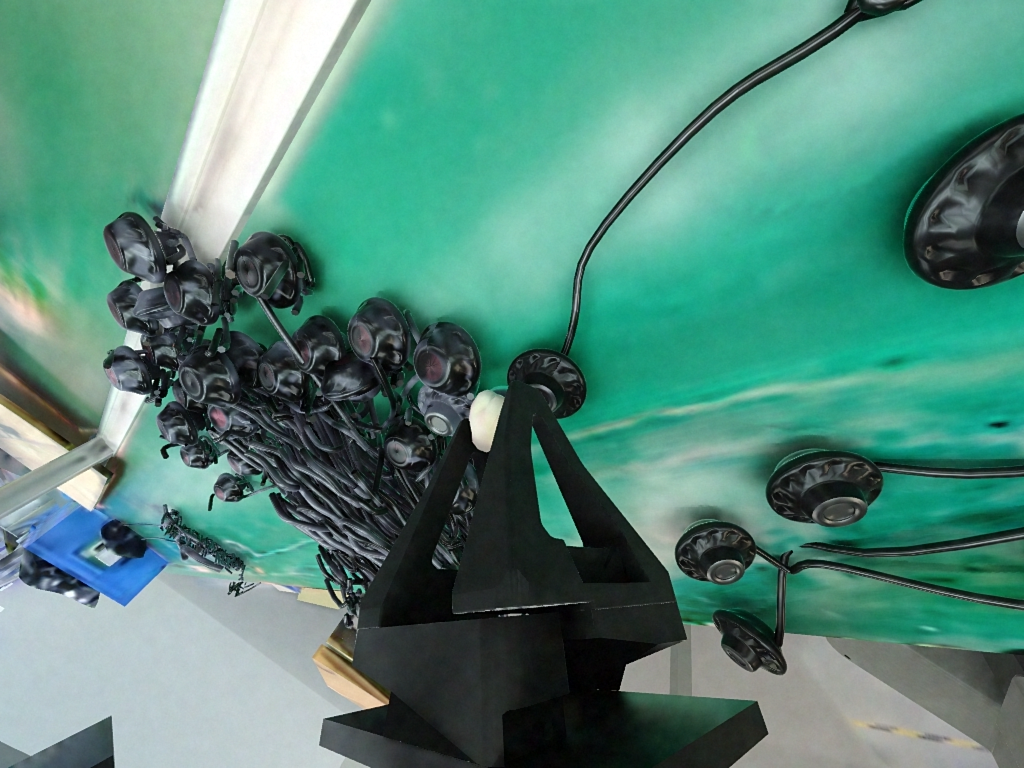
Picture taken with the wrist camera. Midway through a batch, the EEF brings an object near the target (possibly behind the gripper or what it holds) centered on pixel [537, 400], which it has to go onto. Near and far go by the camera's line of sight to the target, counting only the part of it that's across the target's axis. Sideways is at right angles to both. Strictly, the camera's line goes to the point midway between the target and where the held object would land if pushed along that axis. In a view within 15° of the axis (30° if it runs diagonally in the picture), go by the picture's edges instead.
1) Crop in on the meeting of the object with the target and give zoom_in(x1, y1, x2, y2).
zoom_in(450, 340, 590, 480)
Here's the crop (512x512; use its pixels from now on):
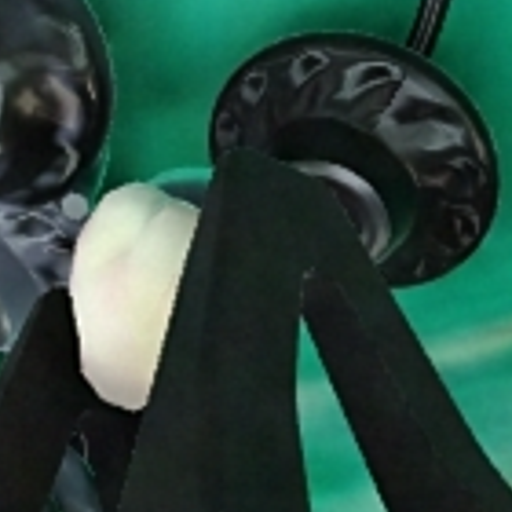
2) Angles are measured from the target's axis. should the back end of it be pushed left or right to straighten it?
right
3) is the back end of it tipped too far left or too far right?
left
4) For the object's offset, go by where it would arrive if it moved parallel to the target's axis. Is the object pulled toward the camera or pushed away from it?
pulled
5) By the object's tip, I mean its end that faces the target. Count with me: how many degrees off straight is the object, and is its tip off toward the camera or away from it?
5.4 degrees, away from the camera.
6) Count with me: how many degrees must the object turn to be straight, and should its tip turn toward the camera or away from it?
5.4 degrees, toward the camera.
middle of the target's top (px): (320, 221)
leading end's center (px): (215, 263)
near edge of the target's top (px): (350, 172)
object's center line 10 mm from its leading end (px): (174, 305)
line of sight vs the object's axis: 40.9°
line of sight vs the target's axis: 41.4°
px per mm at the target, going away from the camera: 5.9
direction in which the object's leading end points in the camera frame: [0.44, -0.41, 0.80]
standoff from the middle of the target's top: 17.3 mm
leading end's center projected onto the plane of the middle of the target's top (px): (265, 180)
